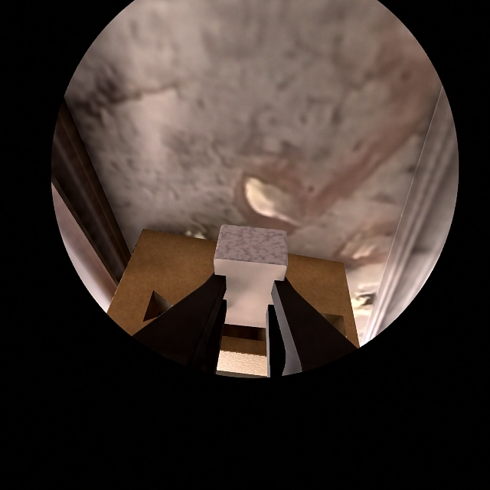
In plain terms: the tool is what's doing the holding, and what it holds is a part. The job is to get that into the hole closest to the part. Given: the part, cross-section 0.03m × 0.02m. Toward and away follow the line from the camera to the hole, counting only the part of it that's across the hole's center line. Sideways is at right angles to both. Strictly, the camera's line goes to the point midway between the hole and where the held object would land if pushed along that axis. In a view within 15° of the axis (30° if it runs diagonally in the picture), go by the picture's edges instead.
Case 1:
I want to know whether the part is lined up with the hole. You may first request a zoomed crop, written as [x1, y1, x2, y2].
[170, 210, 330, 370]
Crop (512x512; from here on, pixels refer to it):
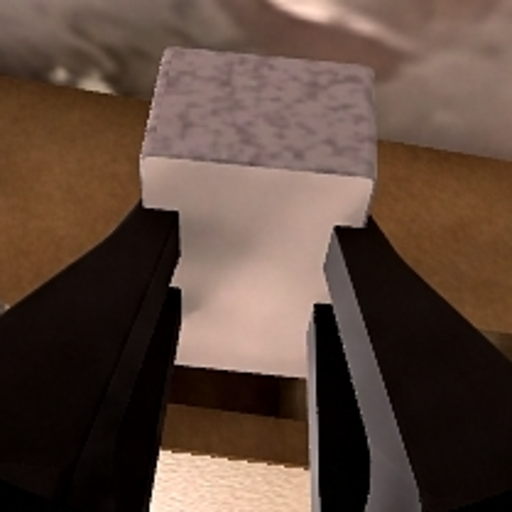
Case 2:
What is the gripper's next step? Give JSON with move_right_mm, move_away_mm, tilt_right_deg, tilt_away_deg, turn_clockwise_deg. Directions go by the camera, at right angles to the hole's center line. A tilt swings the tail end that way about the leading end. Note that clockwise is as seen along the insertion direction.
{"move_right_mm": 0.0, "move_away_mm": -0.2, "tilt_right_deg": 9, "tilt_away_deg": -2, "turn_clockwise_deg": -1}
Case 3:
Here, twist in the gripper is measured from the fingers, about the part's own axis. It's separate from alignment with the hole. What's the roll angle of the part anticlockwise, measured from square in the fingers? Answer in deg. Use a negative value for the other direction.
-1
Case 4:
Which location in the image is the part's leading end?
x=242, y=321
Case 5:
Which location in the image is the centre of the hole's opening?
x=230, y=348
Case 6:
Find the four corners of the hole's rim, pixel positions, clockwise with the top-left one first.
x=153, y=280, x=316, y=304, x=313, y=422, x=134, y=398
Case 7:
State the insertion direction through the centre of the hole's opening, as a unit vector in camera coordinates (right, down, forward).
[-0.17, 0.60, 0.78]
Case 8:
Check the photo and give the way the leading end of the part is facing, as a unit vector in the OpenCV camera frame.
[-0.05, 0.68, 0.73]
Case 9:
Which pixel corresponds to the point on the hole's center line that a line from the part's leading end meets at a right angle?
x=242, y=322
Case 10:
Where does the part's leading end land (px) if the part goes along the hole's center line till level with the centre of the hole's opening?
x=230, y=347
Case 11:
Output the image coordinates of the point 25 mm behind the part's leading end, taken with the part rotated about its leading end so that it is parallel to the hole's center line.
x=269, y=258
